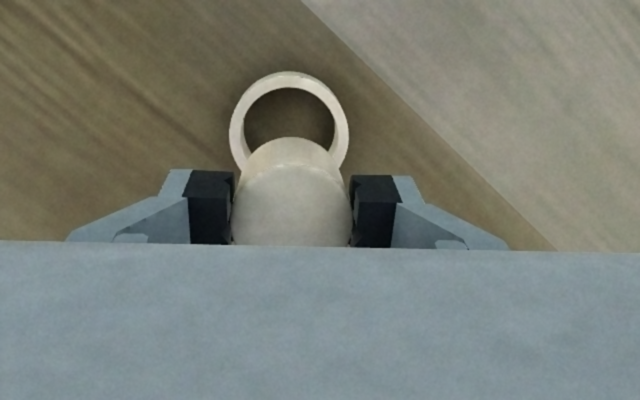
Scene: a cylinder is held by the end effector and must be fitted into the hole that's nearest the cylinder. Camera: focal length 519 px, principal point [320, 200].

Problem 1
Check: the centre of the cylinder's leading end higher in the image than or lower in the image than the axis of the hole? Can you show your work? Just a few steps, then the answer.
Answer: Leading end at [291, 186], hole at [289, 137]
Gap along the axis ≈ 29.2 mm
Pushed straight in, it lands at [291, 159]
Its miss has a component of 22.0 px toward the bottom of the picture
Scale that way ≈ 2.89 px/mm
Offset = 22.0 / 2.89 = 7.6 mm
Answer: Lower
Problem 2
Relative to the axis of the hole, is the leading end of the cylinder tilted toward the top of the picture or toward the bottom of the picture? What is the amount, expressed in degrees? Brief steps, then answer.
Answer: Leading end at [291, 186]
20 mm back along its center line: [291, 210]
If it were straight, that would be at [290, 210]
The difference has a component of 0.0 px toward the bottom of the picture
At about 3.73 px/mm, that's 0.0 / 3.73 = 0.0 mm
Its tail end leans asin(0.0 / 20) = 0° that way
Answer: 0 deg
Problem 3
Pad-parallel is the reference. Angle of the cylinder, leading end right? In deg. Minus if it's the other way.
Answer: 0
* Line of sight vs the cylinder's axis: 18 deg
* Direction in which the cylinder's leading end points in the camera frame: [-0.06, -0.33, 0.94]
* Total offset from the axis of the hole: 7.6 mm
